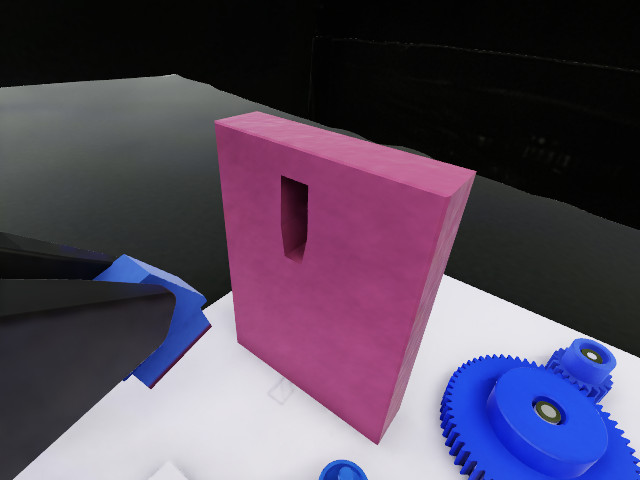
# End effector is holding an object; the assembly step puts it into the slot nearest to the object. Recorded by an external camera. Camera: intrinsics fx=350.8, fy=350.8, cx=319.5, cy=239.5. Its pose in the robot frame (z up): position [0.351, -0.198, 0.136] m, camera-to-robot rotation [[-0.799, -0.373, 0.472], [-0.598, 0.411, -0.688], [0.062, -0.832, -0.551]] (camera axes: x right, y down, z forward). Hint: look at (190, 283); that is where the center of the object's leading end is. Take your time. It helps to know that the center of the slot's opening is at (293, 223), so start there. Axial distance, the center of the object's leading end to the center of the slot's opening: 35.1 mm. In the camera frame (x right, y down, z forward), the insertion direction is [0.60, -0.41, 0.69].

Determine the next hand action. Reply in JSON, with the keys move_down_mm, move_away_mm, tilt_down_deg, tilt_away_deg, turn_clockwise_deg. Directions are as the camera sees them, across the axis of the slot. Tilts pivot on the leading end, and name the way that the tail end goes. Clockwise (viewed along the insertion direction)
{"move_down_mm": 0.1, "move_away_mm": -0.3, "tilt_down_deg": -12, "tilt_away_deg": -11, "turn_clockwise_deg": 0}

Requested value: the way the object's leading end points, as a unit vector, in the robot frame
[0.02, -0.96, 0.28]

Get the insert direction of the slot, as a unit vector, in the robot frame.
[0.00, -1.00, 0.00]

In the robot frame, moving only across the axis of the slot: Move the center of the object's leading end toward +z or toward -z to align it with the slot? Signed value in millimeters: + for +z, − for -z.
+0.1

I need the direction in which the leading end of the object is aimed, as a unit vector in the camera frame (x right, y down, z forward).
[0.58, -0.63, 0.51]

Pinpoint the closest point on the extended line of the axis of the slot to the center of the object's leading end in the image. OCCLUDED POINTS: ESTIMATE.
(190, 283)

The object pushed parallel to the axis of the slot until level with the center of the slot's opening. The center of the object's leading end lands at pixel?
(293, 223)
